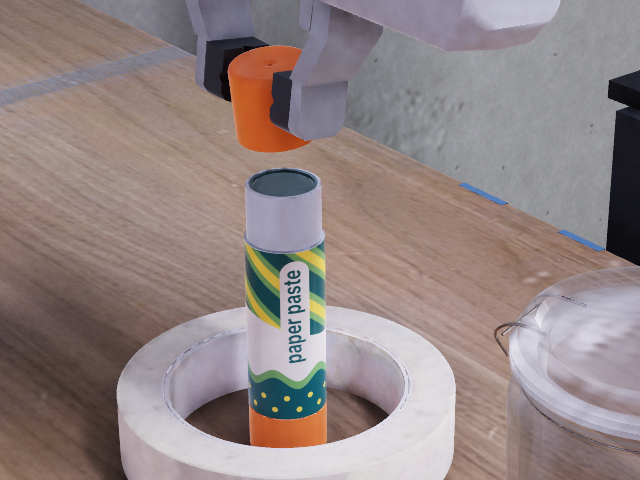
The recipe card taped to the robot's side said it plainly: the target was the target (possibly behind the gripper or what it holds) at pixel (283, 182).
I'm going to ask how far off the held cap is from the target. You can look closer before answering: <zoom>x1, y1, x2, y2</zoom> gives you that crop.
<zoom>200, 0, 400, 200</zoom>
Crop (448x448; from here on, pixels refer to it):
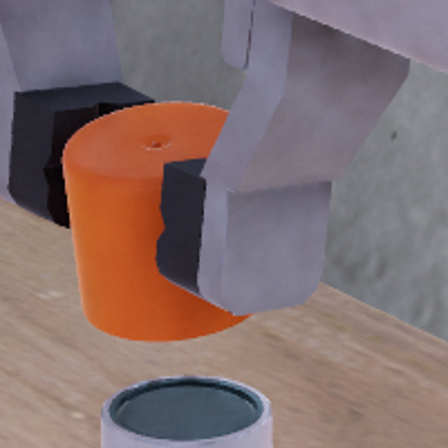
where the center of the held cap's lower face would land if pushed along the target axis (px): (178, 404)
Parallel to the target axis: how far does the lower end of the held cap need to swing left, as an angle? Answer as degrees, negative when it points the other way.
5.4
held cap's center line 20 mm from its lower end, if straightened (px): (173, 162)
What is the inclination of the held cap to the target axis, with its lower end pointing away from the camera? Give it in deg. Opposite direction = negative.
5.0
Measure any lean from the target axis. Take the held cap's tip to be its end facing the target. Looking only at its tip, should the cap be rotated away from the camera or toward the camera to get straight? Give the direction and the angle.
Toward the camera, 5.0°
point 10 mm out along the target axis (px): (184, 343)
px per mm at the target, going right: 7.0
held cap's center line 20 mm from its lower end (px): (159, 168)
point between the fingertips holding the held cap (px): (147, 259)
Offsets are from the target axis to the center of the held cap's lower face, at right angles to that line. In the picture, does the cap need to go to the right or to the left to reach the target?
It needs to go to the right.
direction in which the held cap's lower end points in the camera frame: [0.10, 0.85, 0.52]
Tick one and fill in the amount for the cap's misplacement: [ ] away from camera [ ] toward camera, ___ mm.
Away from camera, 1.6 mm
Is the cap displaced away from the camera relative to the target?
Yes
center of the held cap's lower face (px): (176, 296)
